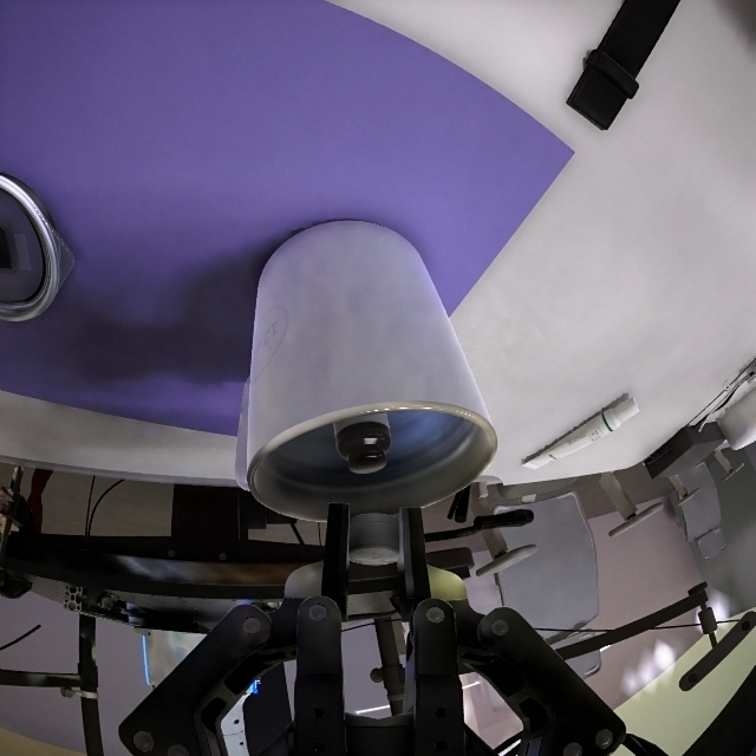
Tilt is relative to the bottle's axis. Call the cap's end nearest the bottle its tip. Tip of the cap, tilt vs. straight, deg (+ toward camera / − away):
-8.2°
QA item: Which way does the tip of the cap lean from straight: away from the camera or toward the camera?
The tip leans 8.2° away from the camera.
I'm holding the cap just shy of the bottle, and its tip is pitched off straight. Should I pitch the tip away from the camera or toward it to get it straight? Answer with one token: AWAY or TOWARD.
TOWARD
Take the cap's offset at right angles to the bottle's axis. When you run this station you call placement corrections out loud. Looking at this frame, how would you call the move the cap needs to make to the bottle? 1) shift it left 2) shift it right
2
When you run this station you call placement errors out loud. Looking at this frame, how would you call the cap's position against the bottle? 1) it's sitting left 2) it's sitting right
1
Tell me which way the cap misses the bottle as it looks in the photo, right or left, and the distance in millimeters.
Left, 1.5 millimeters
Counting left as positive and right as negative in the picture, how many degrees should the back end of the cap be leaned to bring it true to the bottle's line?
-9.1°
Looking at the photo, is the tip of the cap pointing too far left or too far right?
It's pointing too far right.
